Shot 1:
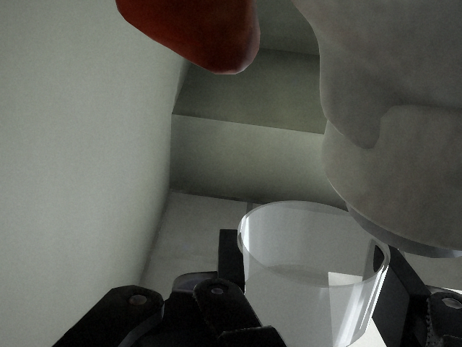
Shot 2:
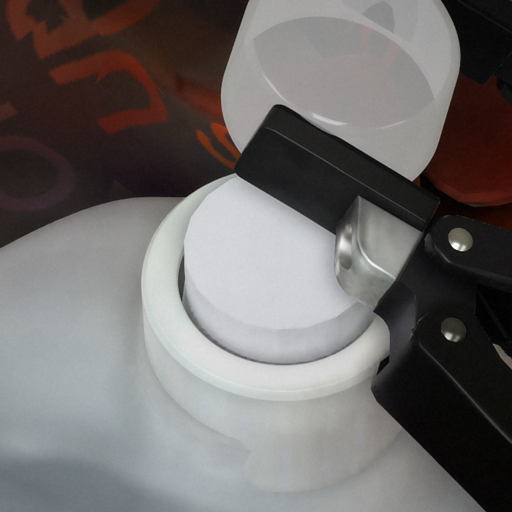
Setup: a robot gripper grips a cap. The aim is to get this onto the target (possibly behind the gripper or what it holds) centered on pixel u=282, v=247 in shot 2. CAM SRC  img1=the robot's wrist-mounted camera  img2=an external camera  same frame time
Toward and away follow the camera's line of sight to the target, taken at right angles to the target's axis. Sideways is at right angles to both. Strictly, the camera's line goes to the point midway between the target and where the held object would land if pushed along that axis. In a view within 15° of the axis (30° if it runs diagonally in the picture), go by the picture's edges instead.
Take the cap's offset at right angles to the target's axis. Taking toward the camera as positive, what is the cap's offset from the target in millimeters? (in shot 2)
-24 mm
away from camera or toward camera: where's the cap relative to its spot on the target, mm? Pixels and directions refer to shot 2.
away from camera, 24 mm
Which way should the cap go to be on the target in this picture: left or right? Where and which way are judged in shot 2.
left
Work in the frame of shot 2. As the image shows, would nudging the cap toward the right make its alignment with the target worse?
Yes
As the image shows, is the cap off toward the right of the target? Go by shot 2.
Yes
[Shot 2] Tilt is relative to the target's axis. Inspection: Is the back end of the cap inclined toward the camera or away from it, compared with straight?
The back end is inclined 5° toward the camera.
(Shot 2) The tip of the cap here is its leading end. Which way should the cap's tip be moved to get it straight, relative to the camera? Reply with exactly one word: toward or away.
toward
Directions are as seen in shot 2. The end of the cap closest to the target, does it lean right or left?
It leans left.
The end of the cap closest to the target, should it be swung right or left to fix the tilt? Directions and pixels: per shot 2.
It should be swung right.
